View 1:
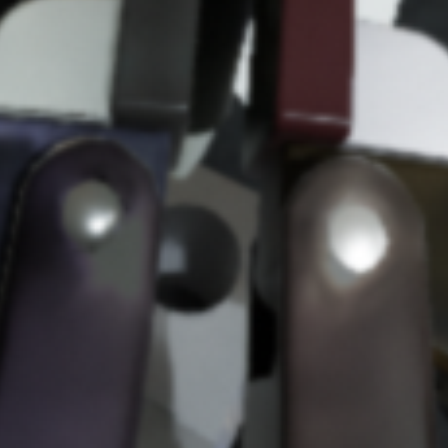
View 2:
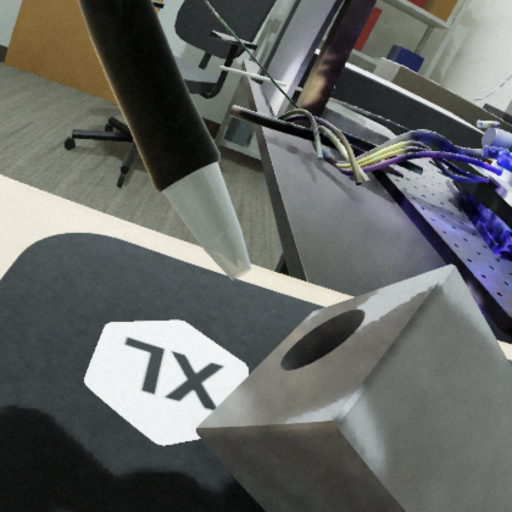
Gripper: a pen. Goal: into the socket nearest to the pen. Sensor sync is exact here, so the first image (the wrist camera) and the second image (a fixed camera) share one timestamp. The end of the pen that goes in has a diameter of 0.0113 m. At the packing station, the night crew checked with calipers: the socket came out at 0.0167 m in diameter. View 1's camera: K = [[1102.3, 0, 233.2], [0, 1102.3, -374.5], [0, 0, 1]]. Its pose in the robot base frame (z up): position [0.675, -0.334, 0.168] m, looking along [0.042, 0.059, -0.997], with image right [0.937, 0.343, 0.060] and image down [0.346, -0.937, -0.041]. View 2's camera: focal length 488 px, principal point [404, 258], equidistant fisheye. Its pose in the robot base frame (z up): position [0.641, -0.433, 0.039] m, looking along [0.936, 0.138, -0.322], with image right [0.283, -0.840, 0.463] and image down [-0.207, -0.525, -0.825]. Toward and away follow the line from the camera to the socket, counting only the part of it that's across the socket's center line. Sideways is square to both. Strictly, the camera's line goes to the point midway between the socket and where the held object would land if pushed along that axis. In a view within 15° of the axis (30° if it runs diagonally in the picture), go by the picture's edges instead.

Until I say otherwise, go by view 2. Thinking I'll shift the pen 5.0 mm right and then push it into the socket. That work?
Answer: No. Tilt the pen's tail end 4° left and 3° away from the camera, pivoting on its leading end. Then make that move, and push it straight in.
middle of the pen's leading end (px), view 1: [178, 165]
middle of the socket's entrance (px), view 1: [187, 256]
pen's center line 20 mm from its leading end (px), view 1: [193, 88]
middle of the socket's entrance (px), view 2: [322, 338]
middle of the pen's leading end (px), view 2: [241, 274]
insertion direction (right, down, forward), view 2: [0.50, 0.84, 0.23]
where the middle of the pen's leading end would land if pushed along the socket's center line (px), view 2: [298, 357]
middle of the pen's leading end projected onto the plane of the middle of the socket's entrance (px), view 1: [166, 230]
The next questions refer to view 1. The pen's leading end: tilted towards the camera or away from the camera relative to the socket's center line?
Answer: away
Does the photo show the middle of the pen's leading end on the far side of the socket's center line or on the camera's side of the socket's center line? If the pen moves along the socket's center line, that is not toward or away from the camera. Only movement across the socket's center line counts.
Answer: far side
